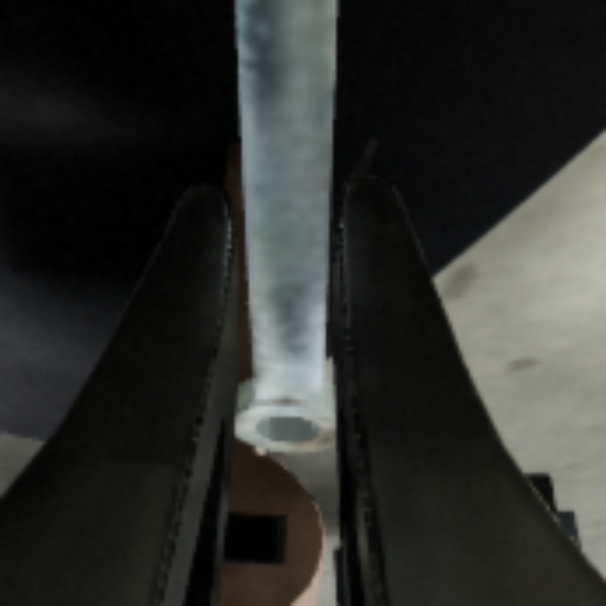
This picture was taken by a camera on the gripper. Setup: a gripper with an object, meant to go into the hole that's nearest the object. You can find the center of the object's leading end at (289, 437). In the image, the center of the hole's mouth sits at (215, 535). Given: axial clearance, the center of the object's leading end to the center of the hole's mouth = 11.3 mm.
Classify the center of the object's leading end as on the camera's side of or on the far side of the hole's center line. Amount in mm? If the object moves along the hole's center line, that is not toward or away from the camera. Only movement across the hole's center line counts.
8.6 mm to the far side

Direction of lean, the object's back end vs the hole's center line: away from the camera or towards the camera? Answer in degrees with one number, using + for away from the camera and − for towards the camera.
6

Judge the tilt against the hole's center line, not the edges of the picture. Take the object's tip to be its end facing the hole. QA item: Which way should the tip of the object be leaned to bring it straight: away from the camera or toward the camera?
The tip should be leaned 6° away from the camera.

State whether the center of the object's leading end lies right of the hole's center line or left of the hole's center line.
right

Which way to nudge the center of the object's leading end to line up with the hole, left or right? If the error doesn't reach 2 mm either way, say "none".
left
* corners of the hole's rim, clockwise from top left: (158, 509), (276, 518), (274, 561), (154, 552)
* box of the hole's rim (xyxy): [154, 509, 276, 561]
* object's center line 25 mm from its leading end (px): (287, 331)
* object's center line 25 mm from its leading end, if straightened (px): (290, 354)
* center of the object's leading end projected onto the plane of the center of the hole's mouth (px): (289, 467)
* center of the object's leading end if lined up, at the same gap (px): (210, 511)
